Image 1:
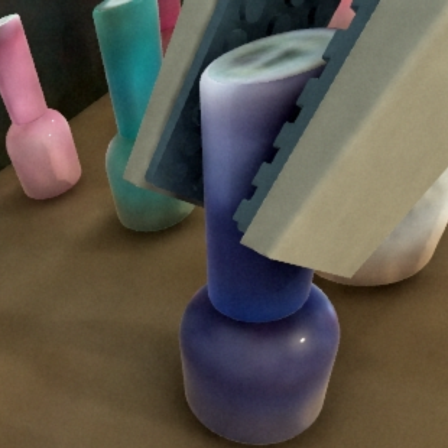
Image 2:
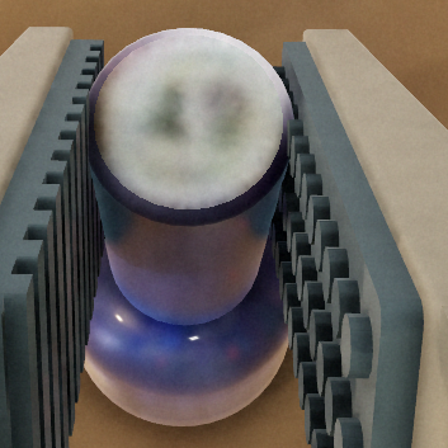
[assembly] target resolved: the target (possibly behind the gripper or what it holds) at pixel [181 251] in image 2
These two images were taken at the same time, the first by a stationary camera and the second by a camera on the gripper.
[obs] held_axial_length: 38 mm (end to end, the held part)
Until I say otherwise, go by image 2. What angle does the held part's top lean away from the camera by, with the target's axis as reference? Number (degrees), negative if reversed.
-1
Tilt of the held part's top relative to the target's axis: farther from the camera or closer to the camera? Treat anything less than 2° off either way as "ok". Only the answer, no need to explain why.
ok
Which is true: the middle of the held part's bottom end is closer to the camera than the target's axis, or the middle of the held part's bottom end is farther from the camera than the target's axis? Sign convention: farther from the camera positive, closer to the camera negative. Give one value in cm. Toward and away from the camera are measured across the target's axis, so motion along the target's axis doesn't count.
-0.05
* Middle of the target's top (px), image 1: (255, 297)
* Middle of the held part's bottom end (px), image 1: (256, 291)
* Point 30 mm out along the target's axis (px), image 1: (265, 134)
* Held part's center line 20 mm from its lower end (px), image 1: (264, 192)
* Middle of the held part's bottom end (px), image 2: (184, 253)
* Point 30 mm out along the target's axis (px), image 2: (181, 146)
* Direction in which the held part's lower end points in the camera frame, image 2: [0.01, 0.32, 0.95]
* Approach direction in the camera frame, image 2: [0.02, 0.34, 0.94]
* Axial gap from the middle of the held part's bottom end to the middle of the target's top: 0.09 cm
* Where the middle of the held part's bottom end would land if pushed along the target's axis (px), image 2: (184, 255)
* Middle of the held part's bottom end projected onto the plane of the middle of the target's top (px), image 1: (255, 294)
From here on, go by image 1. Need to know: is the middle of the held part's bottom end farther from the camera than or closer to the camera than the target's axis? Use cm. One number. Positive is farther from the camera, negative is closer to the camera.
0.06
